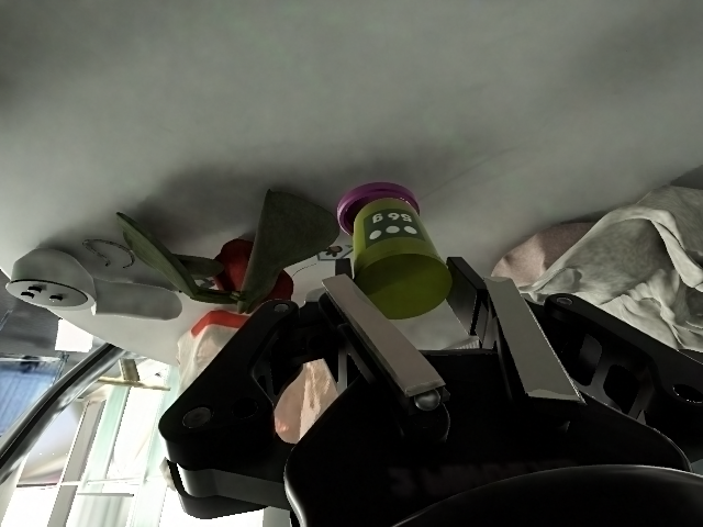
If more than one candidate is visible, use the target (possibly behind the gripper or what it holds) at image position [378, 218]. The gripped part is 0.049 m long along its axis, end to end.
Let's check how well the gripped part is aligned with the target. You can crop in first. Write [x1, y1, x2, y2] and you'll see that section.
[300, 120, 530, 350]
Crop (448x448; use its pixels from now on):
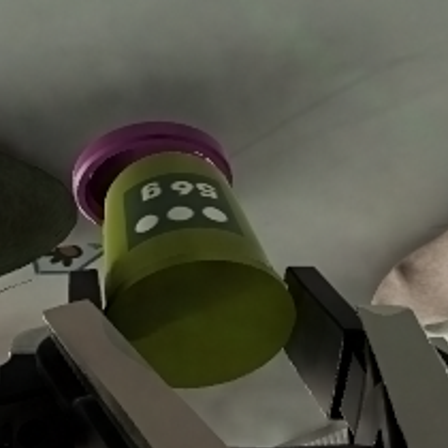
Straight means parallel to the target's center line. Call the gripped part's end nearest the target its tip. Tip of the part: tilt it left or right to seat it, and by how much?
Right by 3°
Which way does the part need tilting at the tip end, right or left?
Right
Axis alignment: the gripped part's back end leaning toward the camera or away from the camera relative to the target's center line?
Toward
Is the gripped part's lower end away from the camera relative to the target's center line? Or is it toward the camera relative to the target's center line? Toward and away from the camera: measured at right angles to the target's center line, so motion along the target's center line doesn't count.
Toward
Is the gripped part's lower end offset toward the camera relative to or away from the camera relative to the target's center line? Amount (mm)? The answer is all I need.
10.0 mm toward
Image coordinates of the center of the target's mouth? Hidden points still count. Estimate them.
x=152, y=192
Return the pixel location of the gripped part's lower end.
x=167, y=203
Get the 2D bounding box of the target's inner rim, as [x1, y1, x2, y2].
[86, 146, 220, 231]
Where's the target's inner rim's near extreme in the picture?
x=148, y=146
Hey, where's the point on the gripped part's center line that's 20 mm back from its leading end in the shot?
x=175, y=249
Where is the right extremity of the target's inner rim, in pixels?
x=221, y=185
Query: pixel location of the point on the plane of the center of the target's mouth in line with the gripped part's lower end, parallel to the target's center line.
x=163, y=170
